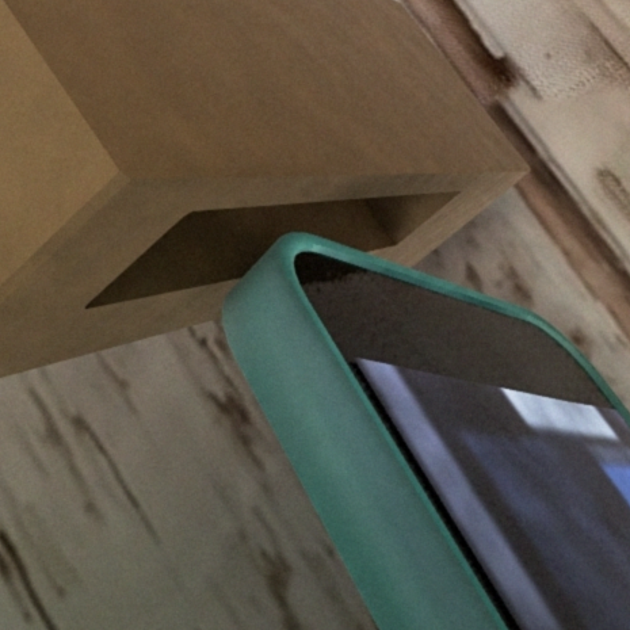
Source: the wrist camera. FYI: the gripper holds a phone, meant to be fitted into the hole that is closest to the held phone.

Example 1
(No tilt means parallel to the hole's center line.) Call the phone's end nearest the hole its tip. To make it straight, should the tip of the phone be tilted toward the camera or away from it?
The tip should be tilted 22° toward the camera.
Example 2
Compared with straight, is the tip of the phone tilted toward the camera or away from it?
The tip is tilted 22° away from the camera.
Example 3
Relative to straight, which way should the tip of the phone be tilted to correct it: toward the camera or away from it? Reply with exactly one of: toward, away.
toward
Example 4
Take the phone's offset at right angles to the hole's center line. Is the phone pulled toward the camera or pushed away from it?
pushed
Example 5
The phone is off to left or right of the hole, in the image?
Right
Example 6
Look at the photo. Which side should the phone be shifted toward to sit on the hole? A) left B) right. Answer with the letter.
A
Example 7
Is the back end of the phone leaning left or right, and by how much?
Left, 2°
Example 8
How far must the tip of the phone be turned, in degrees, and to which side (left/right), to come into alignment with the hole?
2 degrees, left
